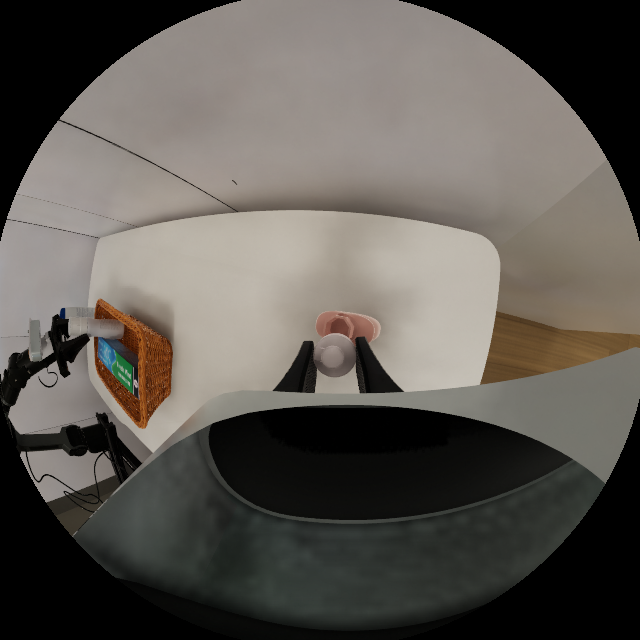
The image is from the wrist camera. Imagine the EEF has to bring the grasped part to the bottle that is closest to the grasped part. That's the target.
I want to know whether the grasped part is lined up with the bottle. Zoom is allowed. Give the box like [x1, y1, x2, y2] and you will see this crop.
[270, 280, 390, 400]
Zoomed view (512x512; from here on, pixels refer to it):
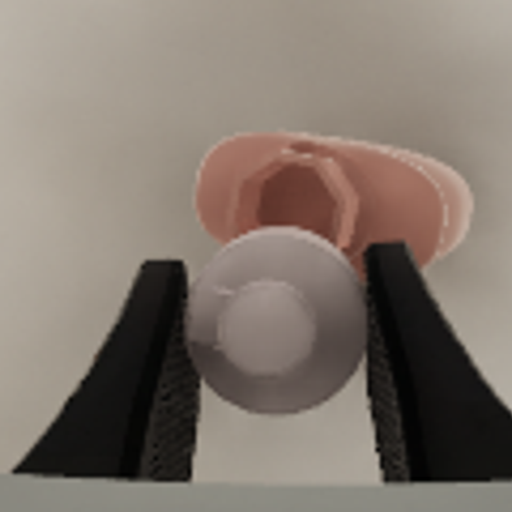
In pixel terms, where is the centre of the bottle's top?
[285, 211]
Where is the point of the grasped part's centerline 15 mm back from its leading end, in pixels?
[274, 329]
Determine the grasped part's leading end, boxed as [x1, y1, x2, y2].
[196, 225, 365, 391]
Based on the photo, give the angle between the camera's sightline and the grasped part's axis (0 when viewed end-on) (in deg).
11°
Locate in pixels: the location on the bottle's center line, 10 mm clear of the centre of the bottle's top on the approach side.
[269, 213]
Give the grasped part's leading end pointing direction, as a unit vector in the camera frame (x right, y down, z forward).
[0.12, -0.03, 0.99]
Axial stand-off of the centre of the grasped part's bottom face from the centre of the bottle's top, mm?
Hard to tell when looking along the axis: about 7 to 24 mm. A look from the side would help.
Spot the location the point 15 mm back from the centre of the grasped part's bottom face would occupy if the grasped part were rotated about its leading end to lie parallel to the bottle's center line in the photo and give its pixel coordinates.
[253, 325]
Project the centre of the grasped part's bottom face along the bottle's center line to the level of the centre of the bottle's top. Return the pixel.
[298, 299]
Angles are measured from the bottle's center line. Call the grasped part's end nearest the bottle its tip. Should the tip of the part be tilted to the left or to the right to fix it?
The tip should be tilted to the right.
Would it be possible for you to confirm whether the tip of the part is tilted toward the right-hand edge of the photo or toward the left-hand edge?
It is tilted toward the left-hand edge.
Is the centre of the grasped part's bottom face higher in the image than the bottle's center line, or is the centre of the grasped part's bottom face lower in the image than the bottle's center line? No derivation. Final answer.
lower
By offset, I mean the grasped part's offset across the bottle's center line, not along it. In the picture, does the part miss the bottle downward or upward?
It misses downward in the picture.
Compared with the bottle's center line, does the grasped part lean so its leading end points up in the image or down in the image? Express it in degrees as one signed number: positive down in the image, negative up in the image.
-2
